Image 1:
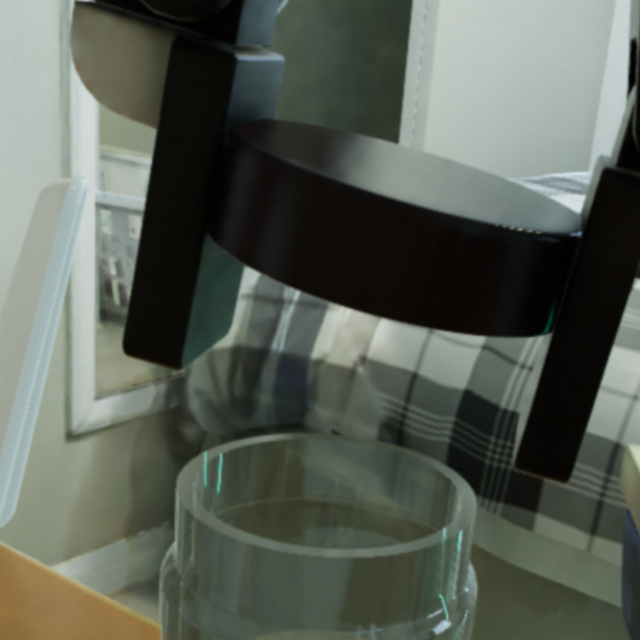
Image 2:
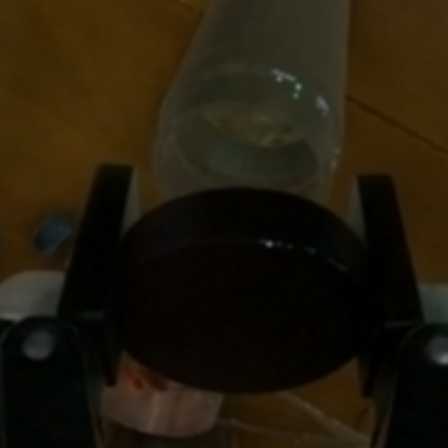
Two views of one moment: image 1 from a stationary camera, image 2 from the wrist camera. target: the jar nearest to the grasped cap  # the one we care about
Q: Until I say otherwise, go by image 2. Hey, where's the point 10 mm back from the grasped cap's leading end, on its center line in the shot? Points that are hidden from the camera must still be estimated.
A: x=240, y=321
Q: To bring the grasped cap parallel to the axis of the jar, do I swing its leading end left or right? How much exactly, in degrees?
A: Right, 8°
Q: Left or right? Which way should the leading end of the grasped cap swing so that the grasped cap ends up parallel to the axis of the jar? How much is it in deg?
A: Right, 8°
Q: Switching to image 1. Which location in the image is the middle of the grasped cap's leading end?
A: x=392, y=270
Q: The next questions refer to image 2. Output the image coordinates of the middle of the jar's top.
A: x=240, y=175
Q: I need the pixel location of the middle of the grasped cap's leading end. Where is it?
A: x=241, y=276
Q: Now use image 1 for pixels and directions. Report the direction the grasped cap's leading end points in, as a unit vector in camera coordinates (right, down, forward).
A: [-0.28, 0.89, 0.37]
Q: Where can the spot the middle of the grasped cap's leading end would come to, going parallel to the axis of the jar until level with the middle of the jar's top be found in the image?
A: x=370, y=487
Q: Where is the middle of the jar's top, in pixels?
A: x=331, y=487
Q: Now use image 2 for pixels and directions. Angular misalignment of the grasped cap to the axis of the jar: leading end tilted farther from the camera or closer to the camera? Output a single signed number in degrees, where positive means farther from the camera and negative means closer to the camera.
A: +1
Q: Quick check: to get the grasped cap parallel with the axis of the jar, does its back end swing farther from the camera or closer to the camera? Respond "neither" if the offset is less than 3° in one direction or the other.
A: neither
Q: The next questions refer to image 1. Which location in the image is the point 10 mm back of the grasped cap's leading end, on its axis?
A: x=411, y=190
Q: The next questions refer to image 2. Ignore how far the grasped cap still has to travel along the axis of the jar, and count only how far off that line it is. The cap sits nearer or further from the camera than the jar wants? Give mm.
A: Nearer, 3 mm.
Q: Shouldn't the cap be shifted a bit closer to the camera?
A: No
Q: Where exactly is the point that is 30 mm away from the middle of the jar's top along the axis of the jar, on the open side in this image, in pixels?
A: x=213, y=283
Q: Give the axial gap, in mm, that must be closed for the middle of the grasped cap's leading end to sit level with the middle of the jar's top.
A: 29 mm
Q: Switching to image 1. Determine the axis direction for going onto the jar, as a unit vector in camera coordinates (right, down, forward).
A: [-0.15, 0.91, 0.38]
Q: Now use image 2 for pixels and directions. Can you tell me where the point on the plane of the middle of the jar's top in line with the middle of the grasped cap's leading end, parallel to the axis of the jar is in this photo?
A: x=263, y=171
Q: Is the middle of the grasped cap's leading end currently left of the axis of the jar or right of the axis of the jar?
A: Right
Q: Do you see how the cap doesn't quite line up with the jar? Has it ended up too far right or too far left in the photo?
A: It's ended up too far right.
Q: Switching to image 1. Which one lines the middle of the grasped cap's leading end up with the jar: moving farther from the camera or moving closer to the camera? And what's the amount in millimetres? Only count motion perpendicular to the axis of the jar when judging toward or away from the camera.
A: Closer, 1 mm
